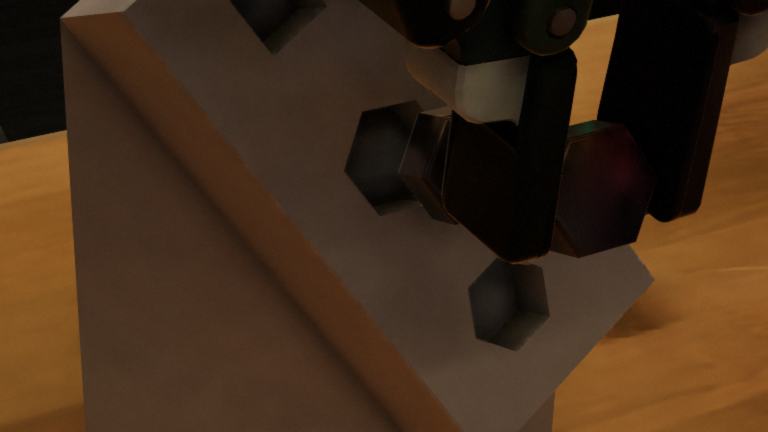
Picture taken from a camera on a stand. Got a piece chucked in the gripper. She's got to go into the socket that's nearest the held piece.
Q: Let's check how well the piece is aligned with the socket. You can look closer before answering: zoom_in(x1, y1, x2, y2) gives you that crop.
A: zoom_in(290, 0, 710, 420)
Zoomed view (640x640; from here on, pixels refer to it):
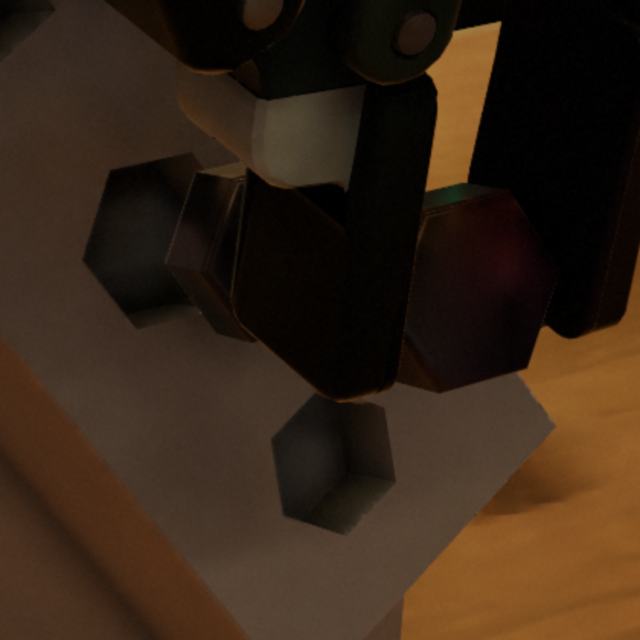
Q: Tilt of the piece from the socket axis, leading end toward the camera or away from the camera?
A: Toward
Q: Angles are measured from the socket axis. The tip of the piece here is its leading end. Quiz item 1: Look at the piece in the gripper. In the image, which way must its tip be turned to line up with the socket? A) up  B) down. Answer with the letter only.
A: B
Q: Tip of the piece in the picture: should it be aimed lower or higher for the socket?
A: lower
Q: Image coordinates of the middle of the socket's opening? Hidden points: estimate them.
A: (164, 240)
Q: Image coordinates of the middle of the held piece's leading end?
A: (240, 242)
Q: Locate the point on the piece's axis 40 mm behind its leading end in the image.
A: (433, 283)
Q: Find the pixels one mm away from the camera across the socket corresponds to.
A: 7.0
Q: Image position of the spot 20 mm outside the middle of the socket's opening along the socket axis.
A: (243, 246)
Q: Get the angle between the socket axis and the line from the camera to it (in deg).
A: 28°
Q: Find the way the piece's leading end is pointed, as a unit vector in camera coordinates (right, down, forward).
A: [-0.49, -0.14, 0.86]
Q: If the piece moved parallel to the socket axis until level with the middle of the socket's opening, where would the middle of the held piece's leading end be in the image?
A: (168, 237)
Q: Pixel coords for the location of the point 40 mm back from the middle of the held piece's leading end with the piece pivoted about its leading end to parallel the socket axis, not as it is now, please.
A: (425, 254)
